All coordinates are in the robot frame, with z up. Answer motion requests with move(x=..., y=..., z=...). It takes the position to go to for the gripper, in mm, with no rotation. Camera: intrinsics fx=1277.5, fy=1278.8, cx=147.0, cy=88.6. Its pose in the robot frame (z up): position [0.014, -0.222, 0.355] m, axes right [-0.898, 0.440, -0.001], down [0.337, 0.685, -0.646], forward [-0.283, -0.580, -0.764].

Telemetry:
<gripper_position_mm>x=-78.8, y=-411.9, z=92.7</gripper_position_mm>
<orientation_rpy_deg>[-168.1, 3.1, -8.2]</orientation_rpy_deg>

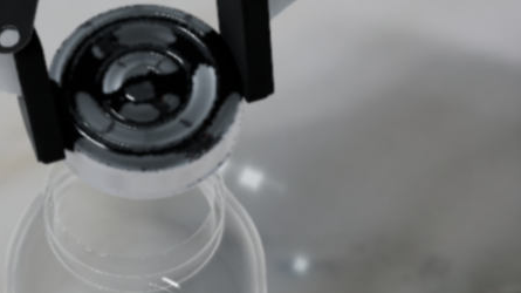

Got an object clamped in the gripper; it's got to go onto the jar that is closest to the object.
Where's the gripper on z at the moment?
92.7
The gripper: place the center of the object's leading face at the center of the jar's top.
move(x=-68.7, y=-397.9, z=81.8)
